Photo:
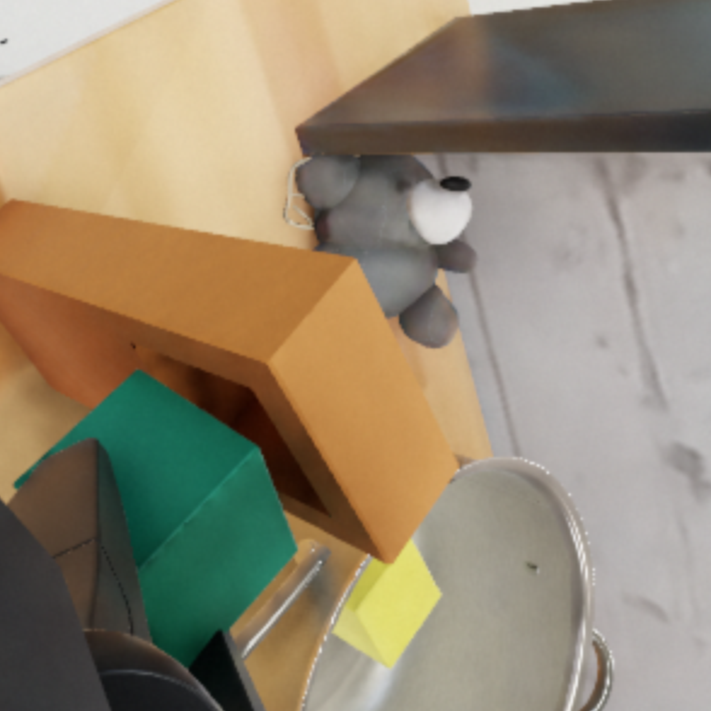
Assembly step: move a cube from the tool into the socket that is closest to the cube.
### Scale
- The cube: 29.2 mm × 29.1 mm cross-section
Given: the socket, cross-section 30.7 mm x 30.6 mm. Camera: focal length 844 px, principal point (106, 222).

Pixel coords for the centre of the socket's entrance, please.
(226, 426)
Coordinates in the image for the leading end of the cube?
(217, 456)
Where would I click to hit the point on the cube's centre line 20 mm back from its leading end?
(135, 540)
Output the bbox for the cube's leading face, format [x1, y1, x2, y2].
[137, 365, 300, 550]
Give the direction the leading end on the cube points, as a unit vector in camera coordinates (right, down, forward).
[0.72, -0.59, 0.36]
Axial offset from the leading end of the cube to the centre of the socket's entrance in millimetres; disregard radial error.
3 mm
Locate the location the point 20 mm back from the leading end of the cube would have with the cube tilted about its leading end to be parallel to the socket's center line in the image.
(141, 547)
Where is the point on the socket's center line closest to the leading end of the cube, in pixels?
(215, 439)
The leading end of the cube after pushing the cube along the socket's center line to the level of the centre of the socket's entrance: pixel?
(228, 443)
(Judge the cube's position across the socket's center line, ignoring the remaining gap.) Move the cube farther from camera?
No
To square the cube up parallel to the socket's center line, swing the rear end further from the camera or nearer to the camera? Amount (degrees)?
further, 1°
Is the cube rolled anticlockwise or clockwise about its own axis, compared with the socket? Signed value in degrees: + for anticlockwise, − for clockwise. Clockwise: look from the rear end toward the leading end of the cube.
-11
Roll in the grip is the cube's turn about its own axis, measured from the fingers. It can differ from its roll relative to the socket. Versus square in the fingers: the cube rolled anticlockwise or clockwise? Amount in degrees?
clockwise, 14°
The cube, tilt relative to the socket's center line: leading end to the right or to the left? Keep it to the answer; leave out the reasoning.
right
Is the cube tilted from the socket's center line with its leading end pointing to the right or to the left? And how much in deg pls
right, 4°
